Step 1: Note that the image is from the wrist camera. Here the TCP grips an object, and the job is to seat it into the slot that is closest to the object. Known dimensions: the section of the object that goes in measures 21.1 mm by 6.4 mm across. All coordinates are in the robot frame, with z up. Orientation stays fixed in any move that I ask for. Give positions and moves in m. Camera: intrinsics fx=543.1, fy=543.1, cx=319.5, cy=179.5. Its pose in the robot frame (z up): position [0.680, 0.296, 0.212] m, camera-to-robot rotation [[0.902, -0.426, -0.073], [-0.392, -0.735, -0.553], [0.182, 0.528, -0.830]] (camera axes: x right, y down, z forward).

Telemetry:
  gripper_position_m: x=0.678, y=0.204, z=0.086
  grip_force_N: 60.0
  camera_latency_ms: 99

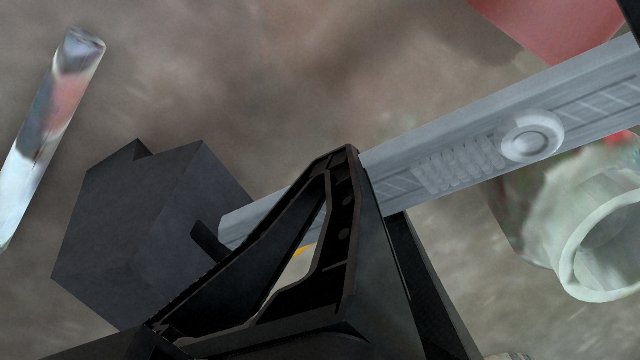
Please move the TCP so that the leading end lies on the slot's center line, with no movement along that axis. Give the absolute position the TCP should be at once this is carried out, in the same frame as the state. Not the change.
x=0.678, y=0.204, z=0.086

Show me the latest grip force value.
60.0 N
